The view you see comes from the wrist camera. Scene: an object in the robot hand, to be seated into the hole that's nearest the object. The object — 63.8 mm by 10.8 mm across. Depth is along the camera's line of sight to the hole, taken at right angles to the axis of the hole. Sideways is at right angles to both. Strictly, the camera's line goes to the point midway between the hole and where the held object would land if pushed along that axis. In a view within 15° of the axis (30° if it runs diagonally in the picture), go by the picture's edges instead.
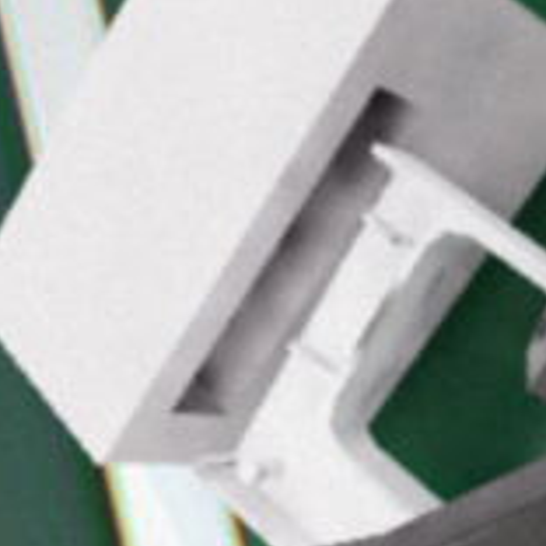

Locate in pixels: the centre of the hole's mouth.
x=297, y=264

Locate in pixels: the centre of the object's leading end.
x=298, y=316

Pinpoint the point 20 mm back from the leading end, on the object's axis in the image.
x=382, y=386

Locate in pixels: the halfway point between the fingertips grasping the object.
x=507, y=481

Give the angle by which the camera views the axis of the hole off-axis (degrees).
54.2

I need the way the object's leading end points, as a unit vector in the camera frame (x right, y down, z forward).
[-0.72, -0.59, 0.37]

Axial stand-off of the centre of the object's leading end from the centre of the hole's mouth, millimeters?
12 mm

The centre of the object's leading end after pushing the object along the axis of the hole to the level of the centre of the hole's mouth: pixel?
x=255, y=273

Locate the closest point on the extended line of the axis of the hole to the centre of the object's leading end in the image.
x=339, y=306

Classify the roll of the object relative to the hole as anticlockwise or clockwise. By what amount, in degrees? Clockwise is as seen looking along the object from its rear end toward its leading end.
1.4 degrees anticlockwise

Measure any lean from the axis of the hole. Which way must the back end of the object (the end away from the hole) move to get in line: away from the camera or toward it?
Toward it

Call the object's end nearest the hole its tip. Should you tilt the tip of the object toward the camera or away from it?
away

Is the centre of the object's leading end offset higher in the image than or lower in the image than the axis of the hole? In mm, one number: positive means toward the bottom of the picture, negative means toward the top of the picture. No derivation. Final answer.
6

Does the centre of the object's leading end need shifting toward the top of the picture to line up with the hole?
yes

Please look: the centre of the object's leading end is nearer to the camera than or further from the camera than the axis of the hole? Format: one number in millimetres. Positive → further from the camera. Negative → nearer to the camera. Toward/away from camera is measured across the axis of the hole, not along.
-7

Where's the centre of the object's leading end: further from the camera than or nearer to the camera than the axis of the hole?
nearer

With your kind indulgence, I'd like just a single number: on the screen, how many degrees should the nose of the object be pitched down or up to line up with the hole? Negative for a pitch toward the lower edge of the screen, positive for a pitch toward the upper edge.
+4.9°

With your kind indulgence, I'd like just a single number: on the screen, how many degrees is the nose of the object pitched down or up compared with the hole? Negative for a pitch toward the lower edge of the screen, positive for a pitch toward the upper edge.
-4.9°
